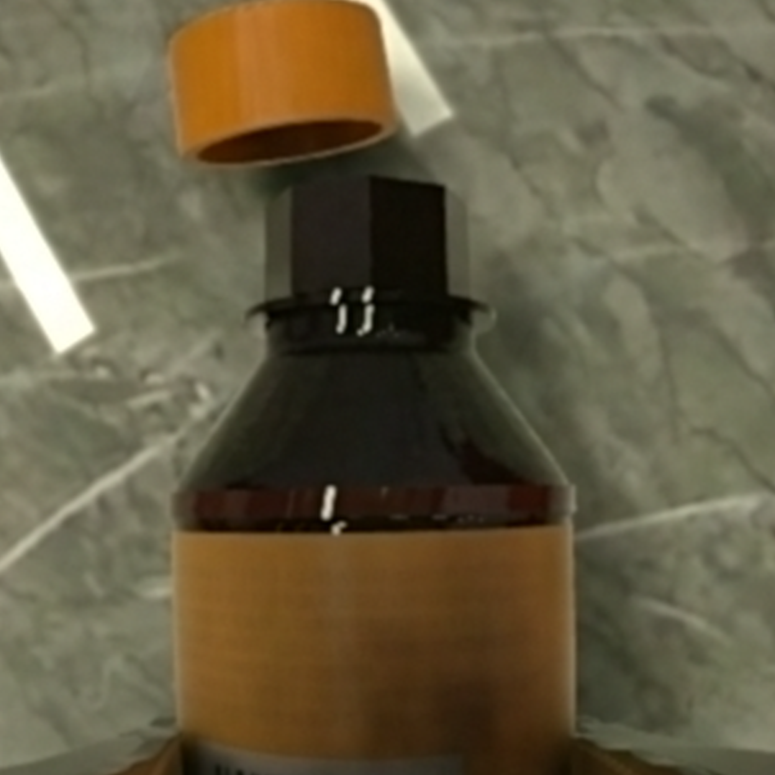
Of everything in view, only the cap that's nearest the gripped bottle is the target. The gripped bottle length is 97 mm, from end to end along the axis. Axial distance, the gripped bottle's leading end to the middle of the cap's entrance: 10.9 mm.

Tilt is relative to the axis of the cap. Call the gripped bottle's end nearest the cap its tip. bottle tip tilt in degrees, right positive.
8.2

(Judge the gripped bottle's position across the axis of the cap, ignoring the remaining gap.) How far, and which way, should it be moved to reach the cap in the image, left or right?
8.0 mm left

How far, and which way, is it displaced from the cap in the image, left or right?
8.0 mm right

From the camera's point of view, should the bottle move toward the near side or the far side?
Toward the far side.

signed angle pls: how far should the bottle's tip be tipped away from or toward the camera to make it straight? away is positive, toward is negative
-11.1°

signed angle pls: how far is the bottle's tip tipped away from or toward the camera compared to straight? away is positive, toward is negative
+11.1°

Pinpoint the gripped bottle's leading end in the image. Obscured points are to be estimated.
(366, 204)

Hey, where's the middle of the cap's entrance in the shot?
(289, 142)

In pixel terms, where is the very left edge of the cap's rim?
(195, 158)

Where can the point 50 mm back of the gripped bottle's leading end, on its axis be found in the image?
(374, 652)

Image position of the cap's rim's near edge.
(283, 124)

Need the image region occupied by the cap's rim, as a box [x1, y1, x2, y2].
[195, 119, 383, 164]

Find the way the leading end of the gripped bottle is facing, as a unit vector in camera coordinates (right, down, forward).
[-0.02, -0.99, 0.10]

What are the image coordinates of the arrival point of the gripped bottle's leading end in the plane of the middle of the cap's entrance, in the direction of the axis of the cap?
(352, 112)
